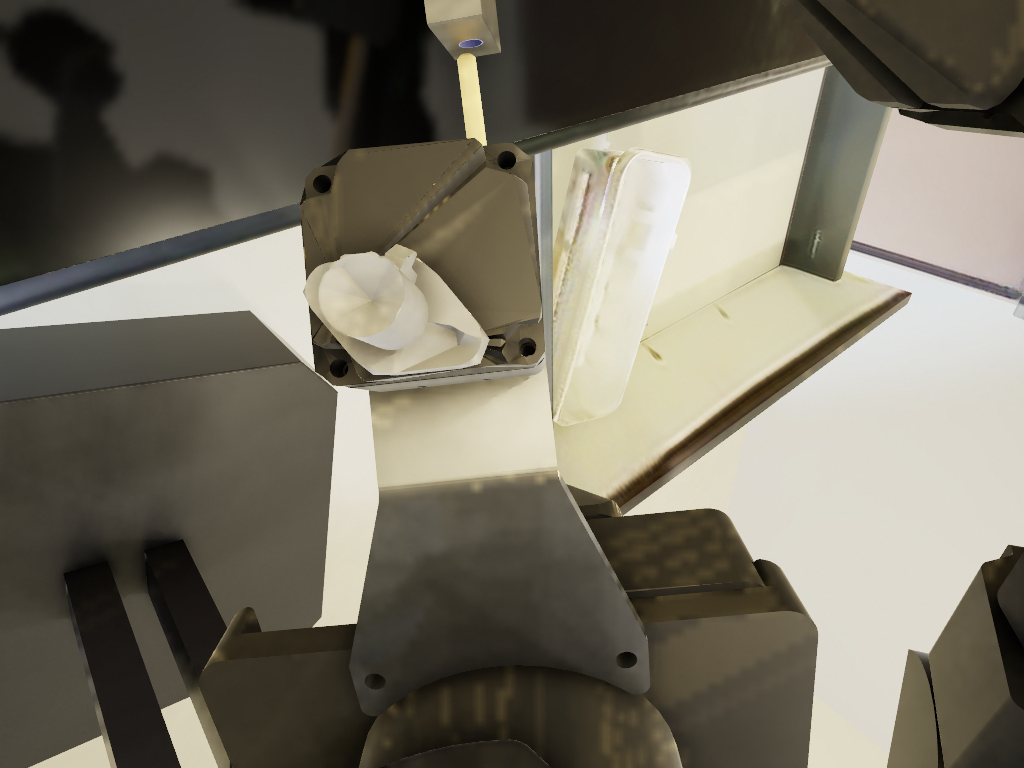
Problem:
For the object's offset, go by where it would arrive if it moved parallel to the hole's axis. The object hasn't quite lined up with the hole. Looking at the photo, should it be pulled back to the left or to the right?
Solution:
It should be pulled back to the right.
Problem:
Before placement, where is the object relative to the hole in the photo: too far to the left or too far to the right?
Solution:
It's too far to the left.
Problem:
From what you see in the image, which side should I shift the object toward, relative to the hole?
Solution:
The right
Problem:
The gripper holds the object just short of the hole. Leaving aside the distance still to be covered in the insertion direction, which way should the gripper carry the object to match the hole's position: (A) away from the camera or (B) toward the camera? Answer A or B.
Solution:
B
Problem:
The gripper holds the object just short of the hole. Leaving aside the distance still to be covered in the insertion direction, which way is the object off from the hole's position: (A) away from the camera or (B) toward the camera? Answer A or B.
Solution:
A
